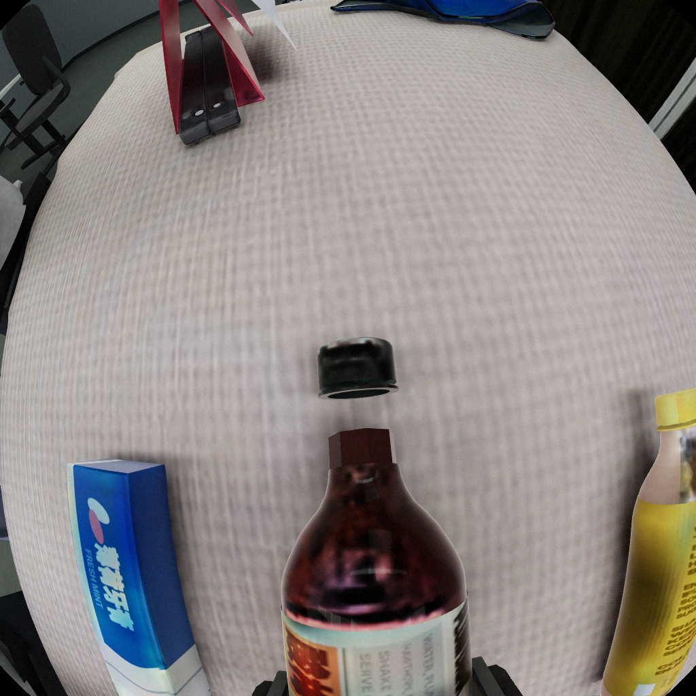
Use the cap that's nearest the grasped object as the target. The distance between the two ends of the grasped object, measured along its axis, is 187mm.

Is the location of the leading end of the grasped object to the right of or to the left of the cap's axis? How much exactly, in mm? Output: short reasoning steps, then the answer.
Leading end at (361, 436), cap at (358, 394)
Gap along the axis ≈ 15.2 mm
Pushed straight in, it lands at (357, 395)
Its miss has a component of 1.2 px left
Scale that way ≈ 2.72 px/mm
Offset = 1.2 / 2.72 = 0.4 mm
Answer: 0.4 mm left
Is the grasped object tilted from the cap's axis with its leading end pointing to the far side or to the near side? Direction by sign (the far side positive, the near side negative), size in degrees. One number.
14
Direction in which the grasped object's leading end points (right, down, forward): [-0.07, -0.87, 0.48]
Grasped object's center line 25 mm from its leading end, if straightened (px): (367, 502)
